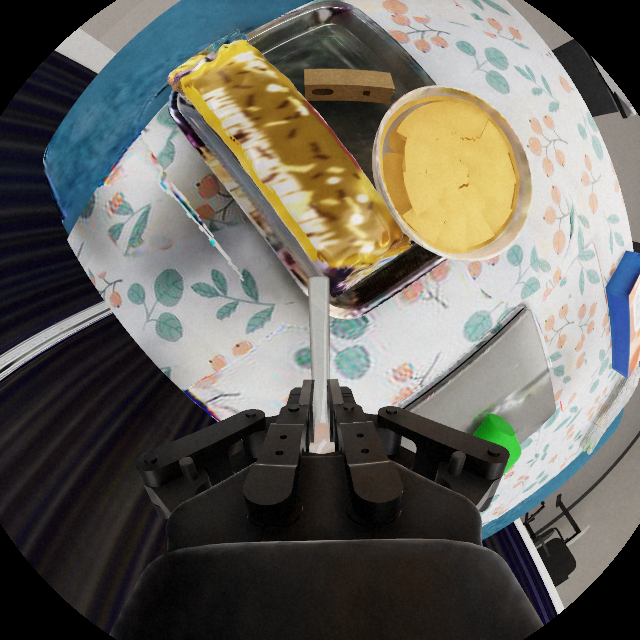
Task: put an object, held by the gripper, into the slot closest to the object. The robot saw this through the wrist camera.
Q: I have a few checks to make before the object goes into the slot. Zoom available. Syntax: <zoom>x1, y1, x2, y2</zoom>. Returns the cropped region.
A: <zoom>150, 20, 490, 360</zoom>
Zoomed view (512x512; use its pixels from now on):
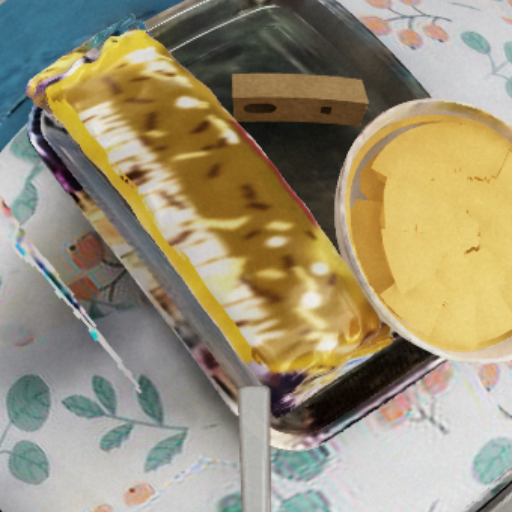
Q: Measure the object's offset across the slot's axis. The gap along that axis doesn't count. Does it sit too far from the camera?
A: Yes.
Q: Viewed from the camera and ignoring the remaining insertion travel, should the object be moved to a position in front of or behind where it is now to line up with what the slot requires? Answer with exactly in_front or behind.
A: in_front
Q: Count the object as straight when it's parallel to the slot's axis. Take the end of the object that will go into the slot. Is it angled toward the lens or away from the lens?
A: Toward the lens
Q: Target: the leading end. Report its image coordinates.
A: [253, 385]
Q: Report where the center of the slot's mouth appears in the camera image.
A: [260, 108]
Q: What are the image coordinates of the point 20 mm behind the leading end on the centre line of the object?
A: [254, 439]
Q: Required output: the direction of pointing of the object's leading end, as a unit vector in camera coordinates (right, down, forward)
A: [-0.02, -0.99, -0.13]
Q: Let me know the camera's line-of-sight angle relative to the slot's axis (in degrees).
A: 42
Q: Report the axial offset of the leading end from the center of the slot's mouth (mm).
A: 131.4
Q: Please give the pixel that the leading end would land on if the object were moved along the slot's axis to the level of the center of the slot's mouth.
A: [242, 118]
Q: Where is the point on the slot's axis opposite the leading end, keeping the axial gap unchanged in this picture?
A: [276, 381]
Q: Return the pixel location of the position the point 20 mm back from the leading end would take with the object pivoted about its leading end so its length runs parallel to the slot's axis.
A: [255, 439]
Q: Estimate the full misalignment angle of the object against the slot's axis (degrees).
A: 5
